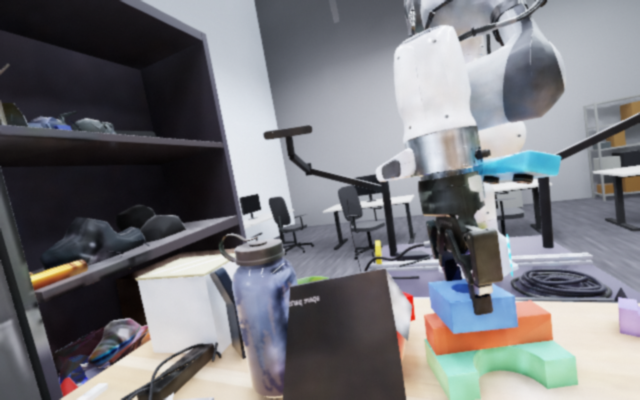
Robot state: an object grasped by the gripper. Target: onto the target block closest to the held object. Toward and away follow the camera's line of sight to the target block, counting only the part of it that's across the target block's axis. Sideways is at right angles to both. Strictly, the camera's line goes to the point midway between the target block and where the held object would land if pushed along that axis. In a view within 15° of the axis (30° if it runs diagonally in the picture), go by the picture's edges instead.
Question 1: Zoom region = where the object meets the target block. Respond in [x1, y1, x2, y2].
[290, 90, 600, 400]
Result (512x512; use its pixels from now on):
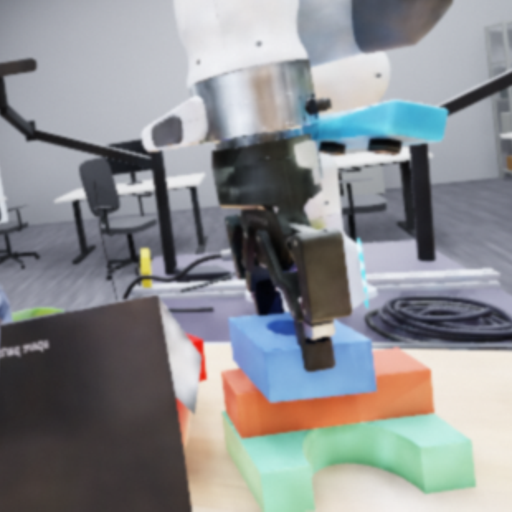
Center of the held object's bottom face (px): (297, 374)
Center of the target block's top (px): (319, 369)
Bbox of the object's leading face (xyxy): [232, 351, 378, 403]
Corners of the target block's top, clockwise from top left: (219, 370), (396, 345), (431, 367), (235, 394)
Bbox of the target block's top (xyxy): [219, 345, 431, 394]
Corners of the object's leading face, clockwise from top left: (232, 360), (320, 351), (378, 392), (270, 403)
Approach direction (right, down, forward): [0.16, 0.98, 0.10]
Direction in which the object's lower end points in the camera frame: [0.12, 0.99, 0.02]
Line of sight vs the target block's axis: 61.8 degrees
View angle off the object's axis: 65.8 degrees
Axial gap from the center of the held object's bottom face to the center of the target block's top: 5.0 mm
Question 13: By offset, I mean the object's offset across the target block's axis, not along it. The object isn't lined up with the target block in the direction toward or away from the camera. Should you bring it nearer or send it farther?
Farther
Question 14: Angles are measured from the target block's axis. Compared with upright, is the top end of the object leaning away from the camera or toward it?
away
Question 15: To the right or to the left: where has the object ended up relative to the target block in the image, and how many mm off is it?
To the left, 16.0 mm
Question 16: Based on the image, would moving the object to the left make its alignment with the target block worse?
Yes
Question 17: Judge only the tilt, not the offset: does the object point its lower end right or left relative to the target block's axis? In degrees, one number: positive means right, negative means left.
0.0
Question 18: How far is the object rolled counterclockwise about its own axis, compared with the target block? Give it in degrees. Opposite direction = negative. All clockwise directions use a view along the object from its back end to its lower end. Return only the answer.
+0.1
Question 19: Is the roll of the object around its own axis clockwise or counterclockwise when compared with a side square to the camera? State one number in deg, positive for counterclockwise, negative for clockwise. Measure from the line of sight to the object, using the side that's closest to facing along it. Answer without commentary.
+23.4
